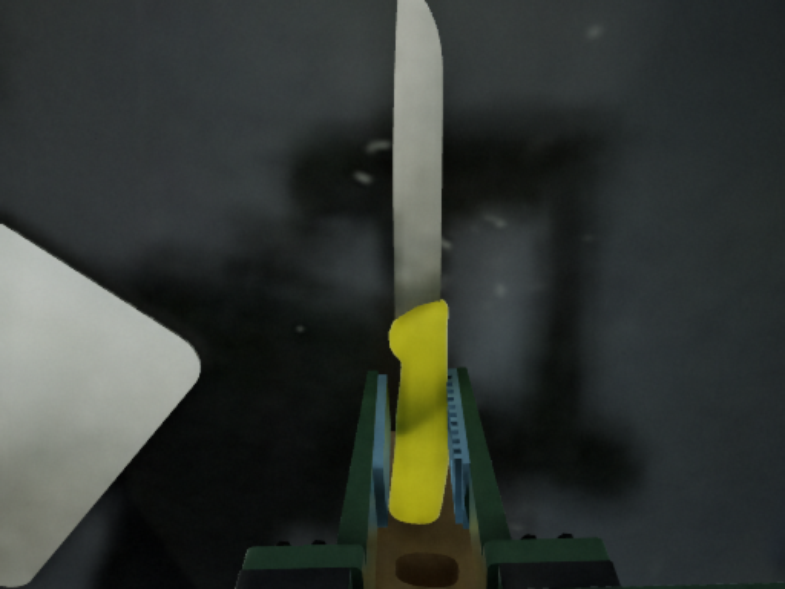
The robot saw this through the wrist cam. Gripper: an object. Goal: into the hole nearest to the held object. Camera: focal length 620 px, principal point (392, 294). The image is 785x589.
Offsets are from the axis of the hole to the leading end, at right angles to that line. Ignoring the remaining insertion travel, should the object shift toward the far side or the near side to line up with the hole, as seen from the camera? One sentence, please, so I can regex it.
It should shift toward the near side.
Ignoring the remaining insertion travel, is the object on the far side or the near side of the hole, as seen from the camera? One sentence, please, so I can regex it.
It is on the far side.
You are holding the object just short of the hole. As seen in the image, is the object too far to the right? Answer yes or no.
No
